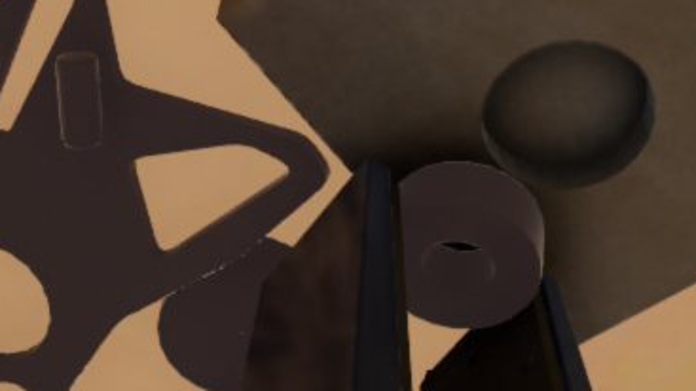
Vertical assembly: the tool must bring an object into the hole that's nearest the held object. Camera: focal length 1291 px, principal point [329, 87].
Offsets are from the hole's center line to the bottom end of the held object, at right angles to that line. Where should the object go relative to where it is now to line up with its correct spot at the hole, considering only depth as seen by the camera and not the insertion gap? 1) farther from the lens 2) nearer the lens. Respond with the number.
2
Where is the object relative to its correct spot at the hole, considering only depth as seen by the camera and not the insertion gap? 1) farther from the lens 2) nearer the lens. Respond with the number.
1
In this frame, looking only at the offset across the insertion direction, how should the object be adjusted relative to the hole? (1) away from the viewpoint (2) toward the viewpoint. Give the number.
2
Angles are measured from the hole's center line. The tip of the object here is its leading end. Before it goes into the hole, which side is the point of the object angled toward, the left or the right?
It's angled toward the right.
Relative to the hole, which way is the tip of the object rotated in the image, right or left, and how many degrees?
Right, 9 degrees
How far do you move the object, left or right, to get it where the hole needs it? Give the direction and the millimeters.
17.1 mm right
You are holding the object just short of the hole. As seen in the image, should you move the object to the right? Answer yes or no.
Yes
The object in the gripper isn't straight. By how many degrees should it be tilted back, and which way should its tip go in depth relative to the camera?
4°, tip away from the camera
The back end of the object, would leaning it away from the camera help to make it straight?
No
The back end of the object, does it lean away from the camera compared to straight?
Yes
